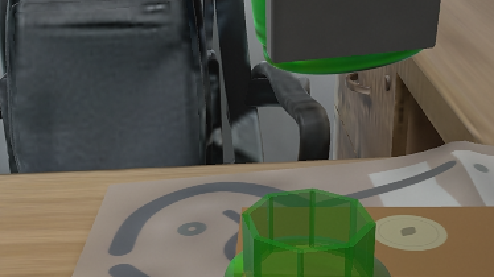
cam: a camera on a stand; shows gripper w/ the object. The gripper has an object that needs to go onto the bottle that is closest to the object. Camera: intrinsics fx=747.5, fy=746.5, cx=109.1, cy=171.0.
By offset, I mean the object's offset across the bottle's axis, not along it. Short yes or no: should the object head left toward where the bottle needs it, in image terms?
Yes
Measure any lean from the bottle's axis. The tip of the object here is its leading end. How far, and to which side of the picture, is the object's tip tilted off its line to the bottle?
6° to the right
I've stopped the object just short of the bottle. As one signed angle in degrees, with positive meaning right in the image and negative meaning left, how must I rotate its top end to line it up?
6°
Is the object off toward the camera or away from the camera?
away from the camera
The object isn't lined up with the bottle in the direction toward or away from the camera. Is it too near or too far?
Too far
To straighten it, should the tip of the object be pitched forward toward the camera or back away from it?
The tip should be pitched forward toward the camera.
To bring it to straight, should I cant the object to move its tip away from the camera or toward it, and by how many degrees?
Tip toward the camera, 2°
